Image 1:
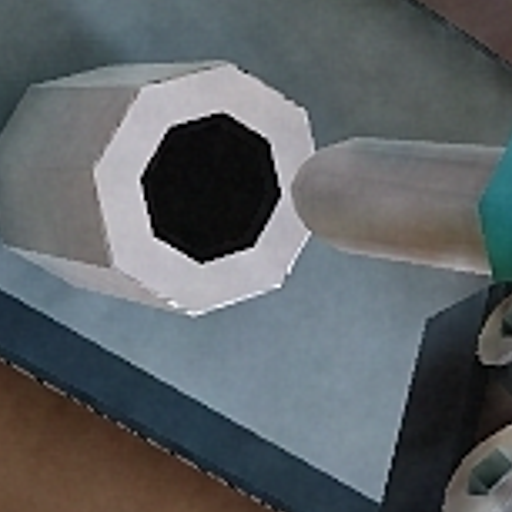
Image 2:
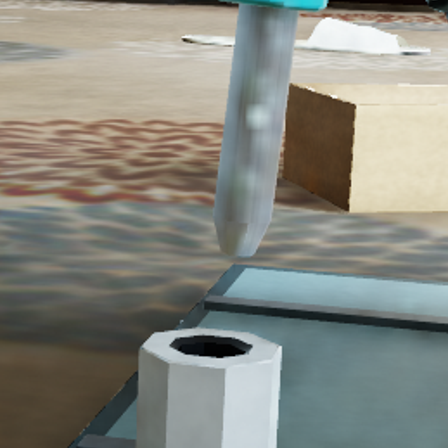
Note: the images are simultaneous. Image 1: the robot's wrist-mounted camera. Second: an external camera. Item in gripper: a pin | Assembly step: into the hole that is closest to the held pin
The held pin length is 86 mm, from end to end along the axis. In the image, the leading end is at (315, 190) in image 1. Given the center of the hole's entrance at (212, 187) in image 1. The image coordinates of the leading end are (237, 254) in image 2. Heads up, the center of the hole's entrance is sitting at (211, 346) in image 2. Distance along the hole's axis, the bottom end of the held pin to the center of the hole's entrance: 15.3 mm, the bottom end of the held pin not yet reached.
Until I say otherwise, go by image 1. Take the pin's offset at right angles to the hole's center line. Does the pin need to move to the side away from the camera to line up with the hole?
No
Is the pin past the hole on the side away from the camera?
Yes
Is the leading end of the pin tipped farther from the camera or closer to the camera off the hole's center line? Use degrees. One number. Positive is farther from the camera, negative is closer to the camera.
-4
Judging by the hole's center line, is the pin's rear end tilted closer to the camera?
no
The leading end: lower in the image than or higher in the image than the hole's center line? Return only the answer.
higher
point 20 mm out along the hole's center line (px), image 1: (296, 195)
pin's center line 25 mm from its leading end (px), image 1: (466, 207)
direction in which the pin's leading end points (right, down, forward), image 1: [-0.55, 0.07, 0.83]
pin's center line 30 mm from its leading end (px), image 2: (261, 69)
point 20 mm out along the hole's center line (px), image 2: (216, 226)
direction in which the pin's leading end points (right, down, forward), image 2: [-0.11, 0.97, 0.21]
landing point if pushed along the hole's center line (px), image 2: (232, 344)
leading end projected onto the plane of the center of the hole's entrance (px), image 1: (250, 184)
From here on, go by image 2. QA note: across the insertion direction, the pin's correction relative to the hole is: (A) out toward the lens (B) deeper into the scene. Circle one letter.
A
